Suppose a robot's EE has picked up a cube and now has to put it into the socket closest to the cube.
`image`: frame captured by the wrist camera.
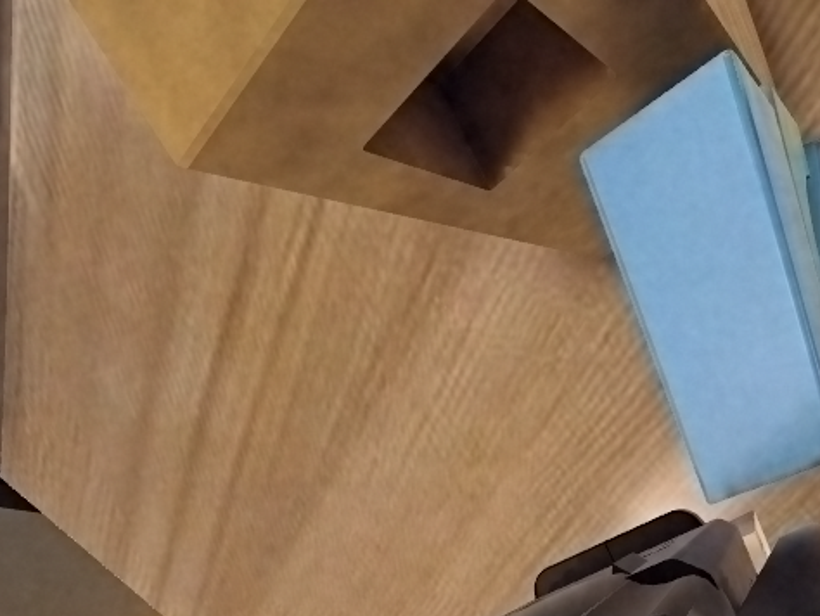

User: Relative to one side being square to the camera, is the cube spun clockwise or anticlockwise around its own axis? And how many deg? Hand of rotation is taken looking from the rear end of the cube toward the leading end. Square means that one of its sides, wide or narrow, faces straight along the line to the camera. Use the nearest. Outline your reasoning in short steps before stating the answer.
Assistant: Across its leading end, its midline runs from [631, 577] to [754, 518]
Square to the camera, that would run from [630, 579] to [753, 517]
So it's rolled about 9° anticlockwise
Answer: 9 degrees anticlockwise

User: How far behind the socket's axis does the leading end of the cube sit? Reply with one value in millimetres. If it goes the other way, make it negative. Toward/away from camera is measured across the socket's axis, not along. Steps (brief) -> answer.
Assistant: Leading end at [691, 548], socket at [497, 110]
Gap along the axis ≈ 80.6 mm
Pushed straight in, it lands at [479, 111]
Its miss has a component of 7.8 px toward the viewer
Scale that way ≈ 3.75 px/mm
Offset = 7.8 / 3.75 = 2.1 mm
Answer: -2.1

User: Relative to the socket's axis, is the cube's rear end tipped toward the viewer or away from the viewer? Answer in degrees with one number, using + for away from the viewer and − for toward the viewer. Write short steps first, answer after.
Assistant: If it were straight, the cube would be seen about 98° from end-on
It's seen about 98° from end-on
Its rear end leans 98 - 98 = 0°
Answer: 0

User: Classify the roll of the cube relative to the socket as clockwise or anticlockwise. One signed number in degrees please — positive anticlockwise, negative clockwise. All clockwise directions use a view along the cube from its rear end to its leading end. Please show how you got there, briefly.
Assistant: Across its leading end, its midline runs from [631, 577] to [754, 518]
Matched to the socket, that would run from [637, 571] to [752, 523]
So it's rolled about 17° clockwise
Answer: -17

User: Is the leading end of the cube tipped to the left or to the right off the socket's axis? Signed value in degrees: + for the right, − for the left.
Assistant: 0

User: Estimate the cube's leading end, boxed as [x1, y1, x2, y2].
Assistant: [618, 509, 756, 595]

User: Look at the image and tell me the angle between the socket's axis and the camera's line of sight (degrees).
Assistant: 64
